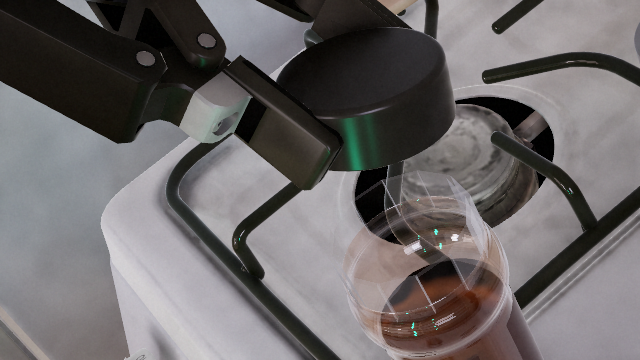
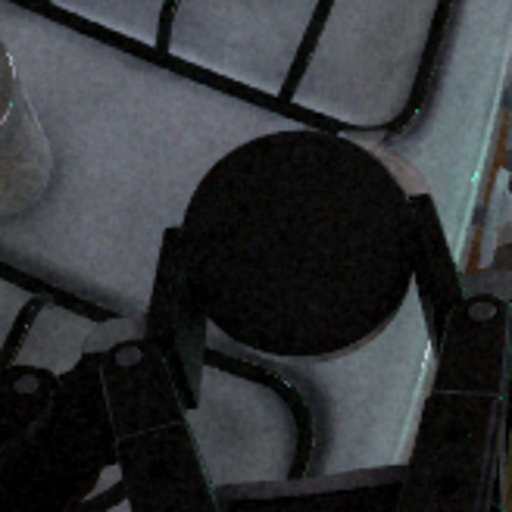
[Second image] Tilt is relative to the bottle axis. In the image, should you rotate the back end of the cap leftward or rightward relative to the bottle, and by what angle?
Rightward, 13°

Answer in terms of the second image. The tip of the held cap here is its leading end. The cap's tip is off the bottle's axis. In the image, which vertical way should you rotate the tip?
Up

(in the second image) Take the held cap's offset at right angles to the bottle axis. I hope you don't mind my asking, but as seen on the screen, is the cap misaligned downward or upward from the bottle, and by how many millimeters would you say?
Downward, 16 mm

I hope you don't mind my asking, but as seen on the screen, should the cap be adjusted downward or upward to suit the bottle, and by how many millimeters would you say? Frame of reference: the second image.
Upward, 16 mm

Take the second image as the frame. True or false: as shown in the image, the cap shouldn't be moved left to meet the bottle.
True

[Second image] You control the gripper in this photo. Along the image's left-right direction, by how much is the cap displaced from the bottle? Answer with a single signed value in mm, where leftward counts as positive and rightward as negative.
+21 mm
